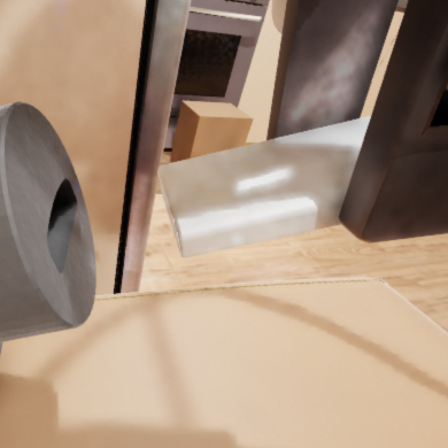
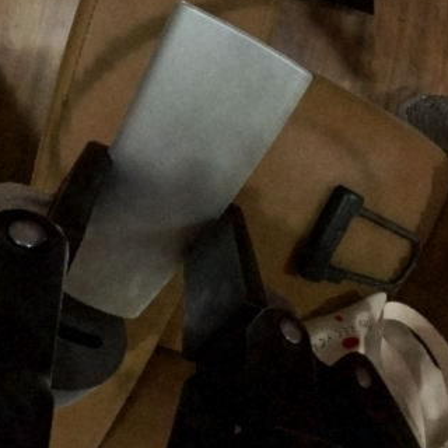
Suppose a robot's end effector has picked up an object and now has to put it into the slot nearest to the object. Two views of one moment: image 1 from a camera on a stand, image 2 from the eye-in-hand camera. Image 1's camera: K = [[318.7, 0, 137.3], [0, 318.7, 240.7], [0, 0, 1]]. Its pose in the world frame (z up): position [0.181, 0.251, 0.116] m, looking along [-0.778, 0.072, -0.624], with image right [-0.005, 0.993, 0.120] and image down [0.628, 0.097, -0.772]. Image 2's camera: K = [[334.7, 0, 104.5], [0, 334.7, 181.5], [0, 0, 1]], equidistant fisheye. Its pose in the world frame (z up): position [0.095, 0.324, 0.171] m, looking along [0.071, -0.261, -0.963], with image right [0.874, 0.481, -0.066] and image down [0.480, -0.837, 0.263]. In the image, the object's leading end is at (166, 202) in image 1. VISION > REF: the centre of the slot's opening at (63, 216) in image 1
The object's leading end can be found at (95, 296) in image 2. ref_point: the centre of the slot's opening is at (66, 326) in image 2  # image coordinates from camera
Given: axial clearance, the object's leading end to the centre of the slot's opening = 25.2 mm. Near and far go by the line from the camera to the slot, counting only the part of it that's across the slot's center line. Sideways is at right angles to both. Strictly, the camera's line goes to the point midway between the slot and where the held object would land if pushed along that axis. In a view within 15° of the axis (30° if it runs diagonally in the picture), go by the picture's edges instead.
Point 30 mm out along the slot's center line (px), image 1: (184, 188)
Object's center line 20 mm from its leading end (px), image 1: (252, 183)
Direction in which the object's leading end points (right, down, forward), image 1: [-0.97, 0.22, 0.06]
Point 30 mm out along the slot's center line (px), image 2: (93, 289)
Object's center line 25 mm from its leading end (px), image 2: (124, 251)
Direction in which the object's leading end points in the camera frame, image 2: [-0.35, 0.75, 0.56]
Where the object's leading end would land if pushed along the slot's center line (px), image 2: (72, 326)
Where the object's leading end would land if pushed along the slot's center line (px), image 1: (63, 226)
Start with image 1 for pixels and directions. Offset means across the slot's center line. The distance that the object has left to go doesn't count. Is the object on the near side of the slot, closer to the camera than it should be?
Yes
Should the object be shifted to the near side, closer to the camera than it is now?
No
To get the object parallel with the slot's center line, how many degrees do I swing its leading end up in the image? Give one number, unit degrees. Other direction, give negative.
0
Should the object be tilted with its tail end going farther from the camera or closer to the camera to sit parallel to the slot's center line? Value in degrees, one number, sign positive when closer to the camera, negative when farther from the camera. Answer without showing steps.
+2
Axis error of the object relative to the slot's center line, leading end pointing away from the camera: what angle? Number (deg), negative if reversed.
-2
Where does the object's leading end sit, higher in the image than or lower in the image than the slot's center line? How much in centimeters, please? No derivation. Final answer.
0.23 cm lower
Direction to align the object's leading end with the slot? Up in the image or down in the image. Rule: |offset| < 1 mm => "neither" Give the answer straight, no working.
Up
